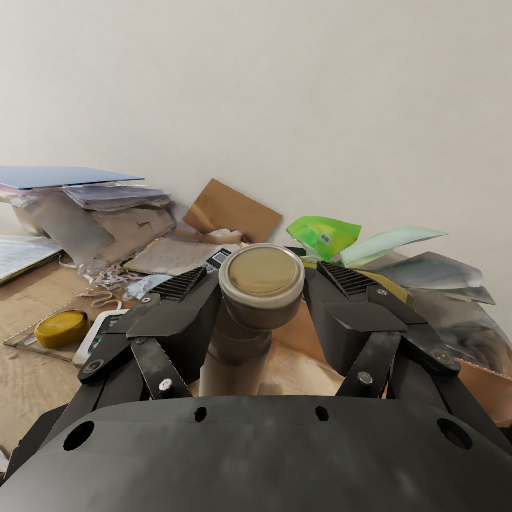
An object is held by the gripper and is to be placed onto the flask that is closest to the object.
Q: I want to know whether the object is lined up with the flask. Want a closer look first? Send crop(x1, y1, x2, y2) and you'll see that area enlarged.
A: crop(160, 180, 360, 380)
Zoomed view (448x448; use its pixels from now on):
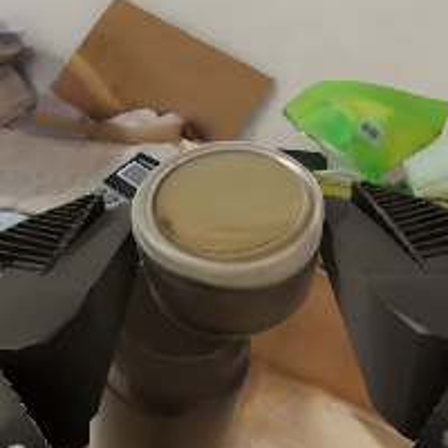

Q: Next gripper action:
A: Swing the object's top 11° right and 14° away from the camera, pivoting on its bottom. Move the object 15.6 mm left and 10.2 mm toward the camera. Then guide it straight on.

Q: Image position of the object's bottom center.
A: (231, 262)

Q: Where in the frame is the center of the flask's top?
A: (180, 302)

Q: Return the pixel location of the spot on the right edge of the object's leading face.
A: (314, 268)

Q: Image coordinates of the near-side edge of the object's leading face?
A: (224, 341)

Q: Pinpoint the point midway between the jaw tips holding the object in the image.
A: (227, 197)

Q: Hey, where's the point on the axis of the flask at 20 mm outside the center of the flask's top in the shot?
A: (187, 260)

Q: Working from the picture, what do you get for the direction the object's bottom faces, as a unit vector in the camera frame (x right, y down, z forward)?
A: [0.07, 0.79, 0.62]

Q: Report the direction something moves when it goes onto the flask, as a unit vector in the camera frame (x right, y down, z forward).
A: [-0.15, 0.89, 0.44]

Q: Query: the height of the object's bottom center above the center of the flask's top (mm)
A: 14.7 mm

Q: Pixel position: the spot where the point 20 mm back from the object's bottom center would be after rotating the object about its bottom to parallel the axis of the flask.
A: (240, 218)

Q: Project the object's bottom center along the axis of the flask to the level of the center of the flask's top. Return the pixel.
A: (224, 291)
